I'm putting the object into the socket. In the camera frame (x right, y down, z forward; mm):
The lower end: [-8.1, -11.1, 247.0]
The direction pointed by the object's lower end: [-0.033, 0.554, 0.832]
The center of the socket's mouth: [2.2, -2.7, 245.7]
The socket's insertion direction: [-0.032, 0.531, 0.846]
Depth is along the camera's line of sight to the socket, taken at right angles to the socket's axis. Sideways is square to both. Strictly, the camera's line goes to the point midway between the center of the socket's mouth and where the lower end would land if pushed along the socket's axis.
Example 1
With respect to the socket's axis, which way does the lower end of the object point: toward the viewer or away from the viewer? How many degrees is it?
2° toward
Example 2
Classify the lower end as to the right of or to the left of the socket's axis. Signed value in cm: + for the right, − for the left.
-1.1
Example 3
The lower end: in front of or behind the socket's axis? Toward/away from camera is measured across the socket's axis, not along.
behind
